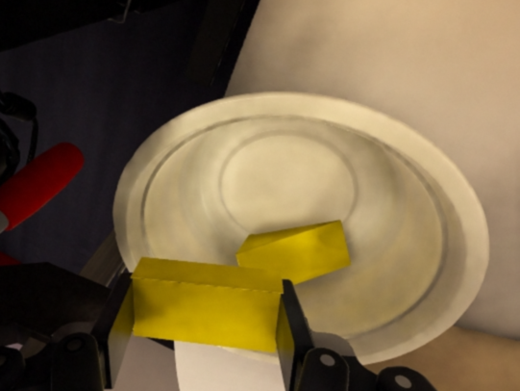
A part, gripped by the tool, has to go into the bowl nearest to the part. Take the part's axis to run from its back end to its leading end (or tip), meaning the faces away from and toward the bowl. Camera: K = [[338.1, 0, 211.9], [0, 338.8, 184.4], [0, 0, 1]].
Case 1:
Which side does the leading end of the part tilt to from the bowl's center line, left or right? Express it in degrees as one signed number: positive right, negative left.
-6
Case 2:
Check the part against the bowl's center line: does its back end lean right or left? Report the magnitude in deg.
6° right
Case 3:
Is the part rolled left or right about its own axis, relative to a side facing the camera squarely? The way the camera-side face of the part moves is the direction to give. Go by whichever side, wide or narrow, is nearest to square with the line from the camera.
Left
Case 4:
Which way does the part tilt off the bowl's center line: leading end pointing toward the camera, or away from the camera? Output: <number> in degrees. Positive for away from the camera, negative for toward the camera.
14
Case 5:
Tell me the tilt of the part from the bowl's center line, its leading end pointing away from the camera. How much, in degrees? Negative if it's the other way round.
14
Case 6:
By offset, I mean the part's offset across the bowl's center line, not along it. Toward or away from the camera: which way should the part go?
Toward the camera
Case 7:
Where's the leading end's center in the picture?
(208, 291)
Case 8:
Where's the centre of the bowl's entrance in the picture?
(274, 267)
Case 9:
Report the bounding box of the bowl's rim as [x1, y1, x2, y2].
[126, 115, 464, 361]
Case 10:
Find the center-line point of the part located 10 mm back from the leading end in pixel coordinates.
(205, 307)
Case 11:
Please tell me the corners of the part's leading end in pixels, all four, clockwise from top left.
(141, 256), (281, 270), (273, 326), (143, 311)
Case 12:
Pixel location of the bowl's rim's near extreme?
(320, 119)
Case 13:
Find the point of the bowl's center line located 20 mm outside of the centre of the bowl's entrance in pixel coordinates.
(269, 304)
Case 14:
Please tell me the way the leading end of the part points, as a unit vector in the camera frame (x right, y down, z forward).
[0.11, -0.35, 0.93]
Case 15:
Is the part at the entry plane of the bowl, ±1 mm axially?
No
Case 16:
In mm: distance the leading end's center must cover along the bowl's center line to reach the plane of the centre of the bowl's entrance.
13.3 mm
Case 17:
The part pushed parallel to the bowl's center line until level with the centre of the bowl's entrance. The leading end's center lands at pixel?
(215, 269)
